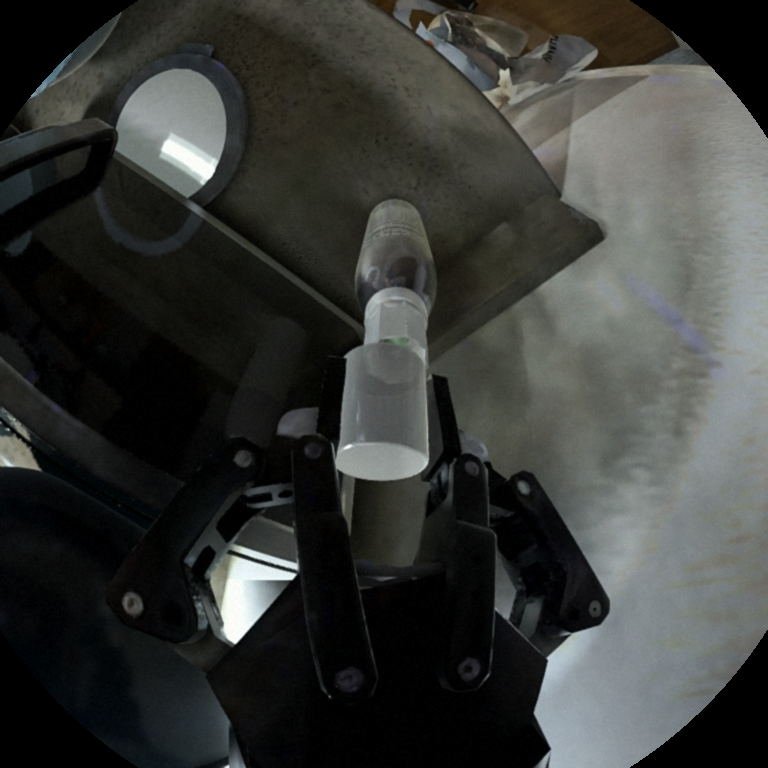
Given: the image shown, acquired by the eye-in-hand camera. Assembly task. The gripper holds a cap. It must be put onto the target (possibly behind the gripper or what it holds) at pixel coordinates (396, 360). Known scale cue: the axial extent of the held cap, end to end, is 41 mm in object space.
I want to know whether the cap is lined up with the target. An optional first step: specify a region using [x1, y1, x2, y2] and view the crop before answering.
[250, 270, 470, 490]
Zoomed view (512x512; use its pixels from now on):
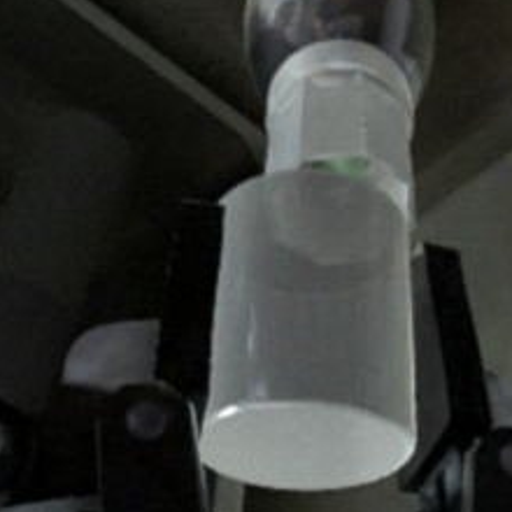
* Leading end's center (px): (307, 239)
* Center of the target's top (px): (340, 211)
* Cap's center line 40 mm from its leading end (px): (303, 448)
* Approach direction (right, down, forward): [0.02, -0.71, 0.70]
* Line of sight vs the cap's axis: 50.4 deg
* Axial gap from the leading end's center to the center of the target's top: 9.2 mm
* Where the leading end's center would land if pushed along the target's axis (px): (309, 205)
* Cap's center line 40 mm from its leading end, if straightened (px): (300, 433)
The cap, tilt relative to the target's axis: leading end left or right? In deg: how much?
Left, 0.5 deg
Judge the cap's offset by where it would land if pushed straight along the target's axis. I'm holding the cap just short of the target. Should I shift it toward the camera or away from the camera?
I should shift it away from the camera.
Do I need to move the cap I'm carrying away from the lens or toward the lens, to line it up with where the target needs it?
I need to move it away from the lens.
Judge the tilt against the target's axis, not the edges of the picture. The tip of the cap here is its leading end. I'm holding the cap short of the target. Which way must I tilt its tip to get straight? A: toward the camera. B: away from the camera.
B
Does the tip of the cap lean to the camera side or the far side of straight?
It leans to the camera side, by 6.9°.
